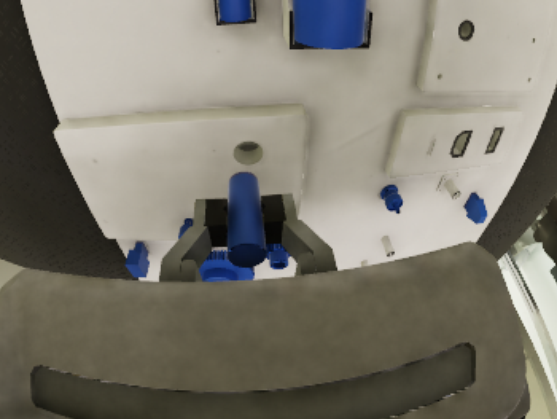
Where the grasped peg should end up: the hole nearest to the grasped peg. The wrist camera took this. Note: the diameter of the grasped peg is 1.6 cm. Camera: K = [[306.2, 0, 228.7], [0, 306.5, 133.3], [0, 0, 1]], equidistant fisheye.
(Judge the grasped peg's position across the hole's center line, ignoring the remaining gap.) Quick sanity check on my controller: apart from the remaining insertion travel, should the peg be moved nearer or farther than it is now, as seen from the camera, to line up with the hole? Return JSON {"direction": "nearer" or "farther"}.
{"direction": "nearer"}
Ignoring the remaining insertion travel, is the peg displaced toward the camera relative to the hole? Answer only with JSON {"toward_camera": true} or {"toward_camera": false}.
{"toward_camera": false}
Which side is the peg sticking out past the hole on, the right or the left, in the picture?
left
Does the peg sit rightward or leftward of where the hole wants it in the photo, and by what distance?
Leftward, 3 mm
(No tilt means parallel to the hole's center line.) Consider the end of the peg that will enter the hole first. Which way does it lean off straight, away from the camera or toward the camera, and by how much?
Away from the camera, 5.9°
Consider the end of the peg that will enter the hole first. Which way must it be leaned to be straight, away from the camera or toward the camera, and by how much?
Toward the camera, 5.9°
